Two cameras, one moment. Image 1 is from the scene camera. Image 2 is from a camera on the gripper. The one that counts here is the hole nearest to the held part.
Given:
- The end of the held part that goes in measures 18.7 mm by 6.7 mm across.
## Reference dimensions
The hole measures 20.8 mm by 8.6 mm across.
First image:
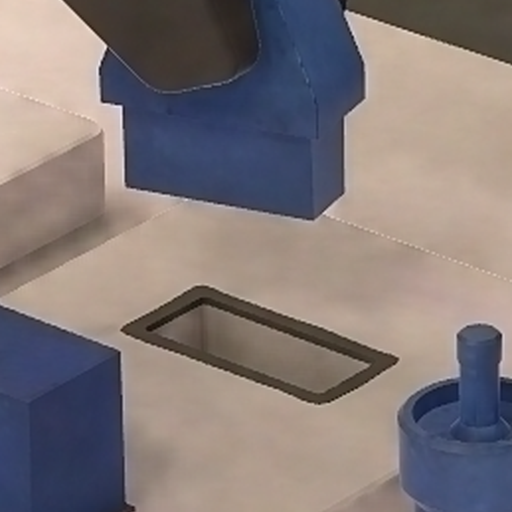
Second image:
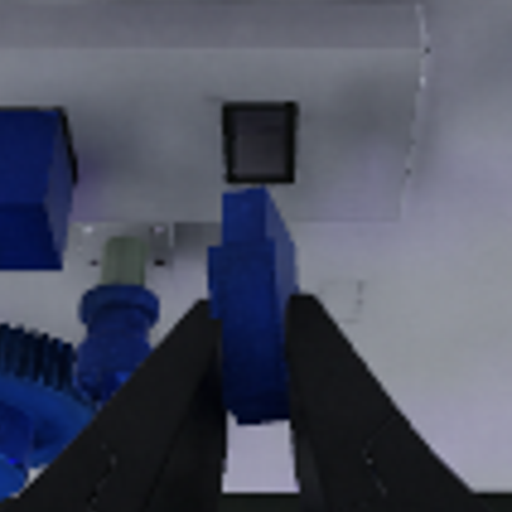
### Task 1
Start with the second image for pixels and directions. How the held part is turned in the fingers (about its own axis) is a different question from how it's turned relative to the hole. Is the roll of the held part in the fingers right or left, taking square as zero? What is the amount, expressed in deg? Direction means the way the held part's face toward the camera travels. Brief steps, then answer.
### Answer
Across its leading end, its midline runs from (239, 224) to (282, 218)
Square in the fingers, that would run from (238, 222) to (282, 220)
So it's rolled about 11° left
So: left, 11 degrees
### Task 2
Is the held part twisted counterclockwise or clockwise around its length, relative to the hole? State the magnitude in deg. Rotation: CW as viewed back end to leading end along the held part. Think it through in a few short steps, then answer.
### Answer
Across its leading end, its midline runs from (239, 224) to (282, 218)
Matched to the hole, that would run from (238, 221) to (282, 221)
So it's rolled about 15° counterclockwise
So: counterclockwise, 15 degrees
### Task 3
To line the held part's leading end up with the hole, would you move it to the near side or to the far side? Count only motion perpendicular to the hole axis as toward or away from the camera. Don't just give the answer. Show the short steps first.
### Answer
The second image: leading end at (260, 221), hole at (260, 146)
The first image: leading end at (234, 190), hole at (260, 344)
Let g be the gap along the axis, d the offset away from the second image's camera, and s the offset to the right in the second image
s ≈ 0.1 mm
In the second image it looks 10.7 mm out along the axis: 0.85 g + 0.52 d = 10.7
In the first image it looks 13.7 mm out along the axis: 0.89 g - 0.29 d + 0.34 s = 13.7
Solving: g = 14.4 mm, d = -3.0 mm
So: far side
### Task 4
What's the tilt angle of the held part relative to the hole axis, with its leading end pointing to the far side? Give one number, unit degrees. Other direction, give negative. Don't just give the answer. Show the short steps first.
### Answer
If it were straight, the held part would be seen about 62° from end-on
It's seen about 61° from end-on
Its back end leans 62 - 61 = 1° to the near side, so its leading end points to the far side
So: 1
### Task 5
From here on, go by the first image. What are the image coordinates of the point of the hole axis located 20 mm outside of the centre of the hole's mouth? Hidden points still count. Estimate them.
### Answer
(257, 141)
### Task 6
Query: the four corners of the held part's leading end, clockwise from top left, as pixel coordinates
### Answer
(124, 187), (157, 158), (345, 193), (314, 222)
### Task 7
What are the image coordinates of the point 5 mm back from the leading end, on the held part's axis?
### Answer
(233, 138)
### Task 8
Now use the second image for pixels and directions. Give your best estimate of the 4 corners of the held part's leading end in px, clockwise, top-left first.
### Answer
(222, 192), (266, 186), (296, 248), (255, 254)
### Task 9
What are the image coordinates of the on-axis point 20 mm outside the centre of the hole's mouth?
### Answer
(259, 268)
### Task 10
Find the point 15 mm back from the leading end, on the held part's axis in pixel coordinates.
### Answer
(261, 322)
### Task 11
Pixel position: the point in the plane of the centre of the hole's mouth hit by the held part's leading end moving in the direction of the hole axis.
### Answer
(260, 136)
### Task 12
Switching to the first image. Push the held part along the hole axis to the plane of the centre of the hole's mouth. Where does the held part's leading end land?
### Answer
(237, 335)
